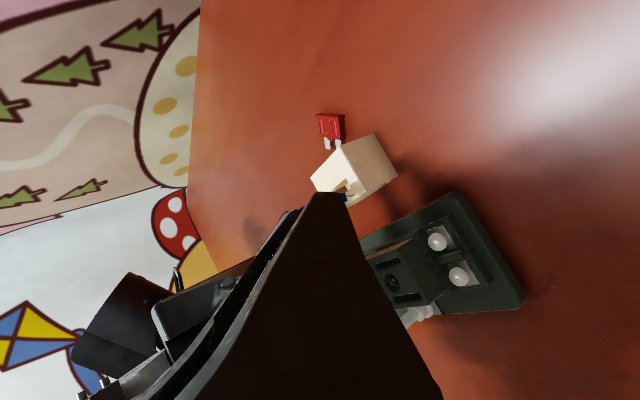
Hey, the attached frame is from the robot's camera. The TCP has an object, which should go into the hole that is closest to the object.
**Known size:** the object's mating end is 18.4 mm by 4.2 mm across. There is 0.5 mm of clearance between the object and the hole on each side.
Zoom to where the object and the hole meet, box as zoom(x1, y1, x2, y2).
zoom(300, 150, 400, 250)
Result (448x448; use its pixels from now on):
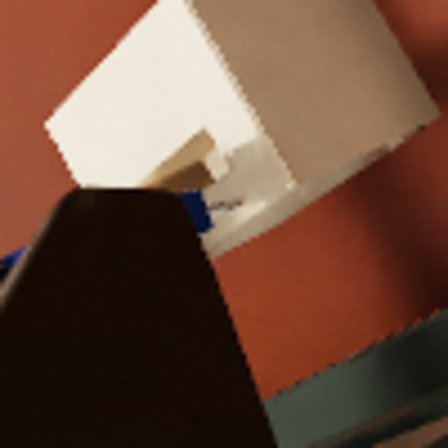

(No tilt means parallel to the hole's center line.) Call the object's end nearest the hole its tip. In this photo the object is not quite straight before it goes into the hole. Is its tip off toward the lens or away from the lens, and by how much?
Away from the lens, 6°

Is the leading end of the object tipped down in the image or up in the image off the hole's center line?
down

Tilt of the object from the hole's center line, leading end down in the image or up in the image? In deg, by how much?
down, 8 deg

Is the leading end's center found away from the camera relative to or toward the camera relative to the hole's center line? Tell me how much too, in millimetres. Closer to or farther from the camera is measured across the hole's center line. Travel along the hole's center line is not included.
toward, 5.9 mm

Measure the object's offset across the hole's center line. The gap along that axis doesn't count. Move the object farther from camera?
Yes

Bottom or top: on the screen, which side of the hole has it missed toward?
bottom

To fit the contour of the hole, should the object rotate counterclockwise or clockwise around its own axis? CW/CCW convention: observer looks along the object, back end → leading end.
counterclockwise

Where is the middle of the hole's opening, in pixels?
x=174, y=182

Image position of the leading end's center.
x=207, y=216

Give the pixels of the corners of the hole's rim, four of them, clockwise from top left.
x=125, y=194, x=205, y=125, x=230, y=169, x=147, y=233

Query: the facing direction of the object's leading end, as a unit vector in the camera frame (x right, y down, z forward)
[0.78, -0.21, 0.59]

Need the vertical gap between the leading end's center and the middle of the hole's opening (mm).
2.2 mm

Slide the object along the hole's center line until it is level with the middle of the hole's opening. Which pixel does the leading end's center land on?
x=223, y=209

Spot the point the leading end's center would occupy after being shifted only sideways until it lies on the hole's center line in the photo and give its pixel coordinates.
x=159, y=189
